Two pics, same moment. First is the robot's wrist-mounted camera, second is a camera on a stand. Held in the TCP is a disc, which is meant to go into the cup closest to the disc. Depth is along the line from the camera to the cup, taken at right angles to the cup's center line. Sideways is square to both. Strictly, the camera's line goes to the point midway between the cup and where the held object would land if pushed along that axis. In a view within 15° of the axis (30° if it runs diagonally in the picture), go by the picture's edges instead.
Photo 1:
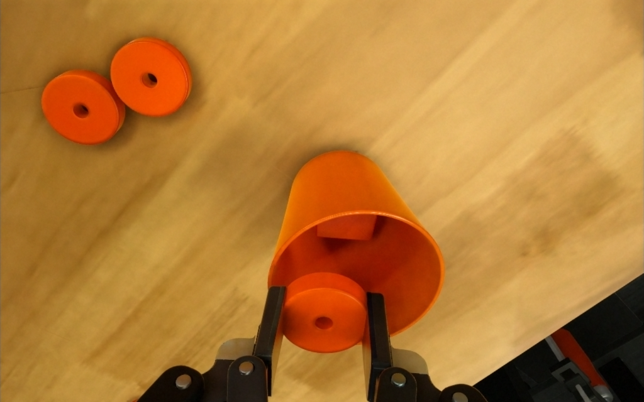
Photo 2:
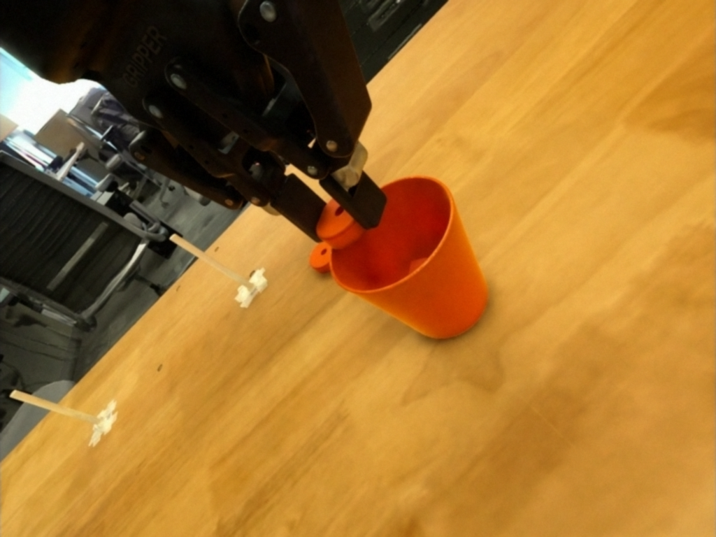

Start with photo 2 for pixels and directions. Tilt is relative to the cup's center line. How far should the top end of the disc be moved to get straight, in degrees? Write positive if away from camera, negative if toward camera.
-4°

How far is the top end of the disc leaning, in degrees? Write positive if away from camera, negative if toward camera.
+4°

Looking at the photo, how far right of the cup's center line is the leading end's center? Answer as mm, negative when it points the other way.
-10

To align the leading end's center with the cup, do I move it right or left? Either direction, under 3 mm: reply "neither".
right

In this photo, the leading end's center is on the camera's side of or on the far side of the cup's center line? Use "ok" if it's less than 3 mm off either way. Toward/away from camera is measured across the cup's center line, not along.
far side

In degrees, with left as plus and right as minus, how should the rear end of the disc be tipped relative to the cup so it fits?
-4°

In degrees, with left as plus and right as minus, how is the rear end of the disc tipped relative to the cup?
+4°
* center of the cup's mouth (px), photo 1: [356, 285]
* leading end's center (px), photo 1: [324, 305]
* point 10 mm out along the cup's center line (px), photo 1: [359, 301]
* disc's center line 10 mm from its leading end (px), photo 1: [324, 323]
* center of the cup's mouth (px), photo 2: [385, 230]
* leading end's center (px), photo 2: [352, 221]
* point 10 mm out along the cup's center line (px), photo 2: [375, 219]
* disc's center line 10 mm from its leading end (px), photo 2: [340, 210]
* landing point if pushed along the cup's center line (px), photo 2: [364, 234]
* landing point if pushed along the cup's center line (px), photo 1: [322, 285]
